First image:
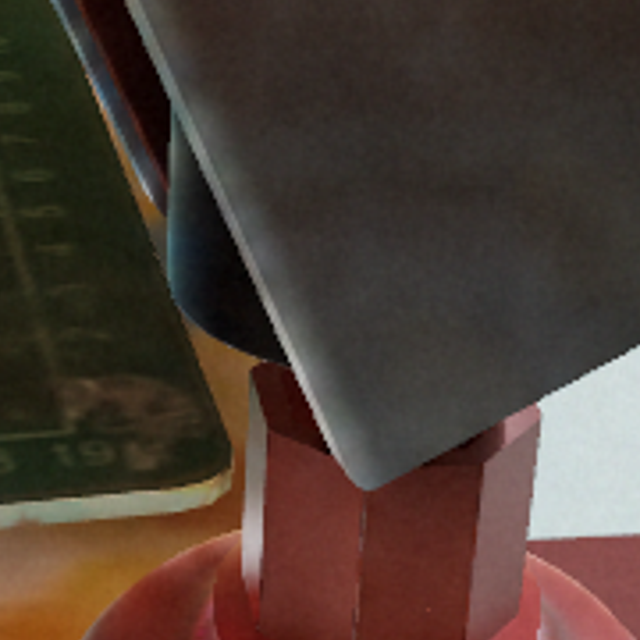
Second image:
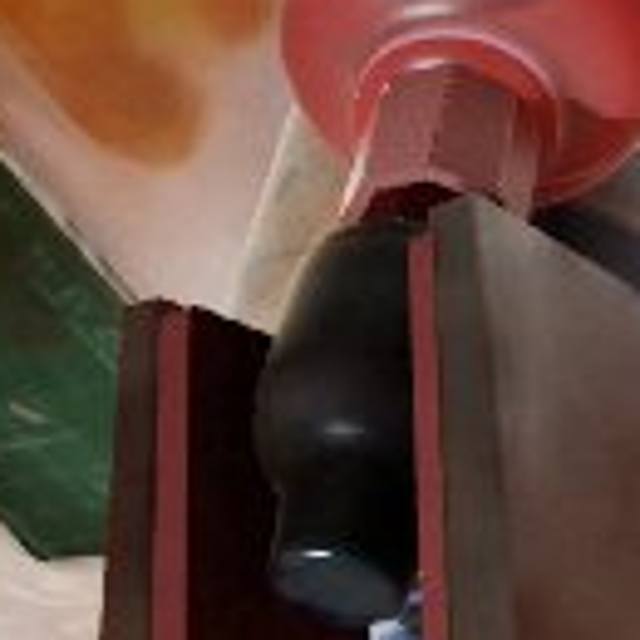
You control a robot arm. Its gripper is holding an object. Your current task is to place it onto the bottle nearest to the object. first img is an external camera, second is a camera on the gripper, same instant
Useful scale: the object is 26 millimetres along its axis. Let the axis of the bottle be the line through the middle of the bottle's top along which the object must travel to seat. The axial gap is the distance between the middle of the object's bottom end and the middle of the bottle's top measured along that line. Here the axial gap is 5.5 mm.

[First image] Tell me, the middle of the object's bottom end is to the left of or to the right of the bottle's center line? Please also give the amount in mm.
Left, 1.8 mm
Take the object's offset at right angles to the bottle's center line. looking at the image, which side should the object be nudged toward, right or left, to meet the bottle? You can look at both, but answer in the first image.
right
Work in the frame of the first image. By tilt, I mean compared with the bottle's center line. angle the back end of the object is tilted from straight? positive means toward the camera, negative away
-2°
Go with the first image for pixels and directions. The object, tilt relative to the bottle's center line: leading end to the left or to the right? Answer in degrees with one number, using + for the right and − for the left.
1
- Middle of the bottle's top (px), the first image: (396, 392)
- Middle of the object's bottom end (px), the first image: (366, 288)
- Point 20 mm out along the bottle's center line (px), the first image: (426, 19)
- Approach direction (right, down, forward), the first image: [-0.12, 0.85, 0.52]
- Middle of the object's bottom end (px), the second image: (416, 302)
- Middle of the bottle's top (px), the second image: (429, 234)
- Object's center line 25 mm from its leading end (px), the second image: (343, 578)
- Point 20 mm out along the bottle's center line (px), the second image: (382, 435)
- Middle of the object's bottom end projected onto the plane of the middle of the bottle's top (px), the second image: (428, 250)
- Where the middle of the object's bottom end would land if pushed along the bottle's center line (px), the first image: (359, 385)
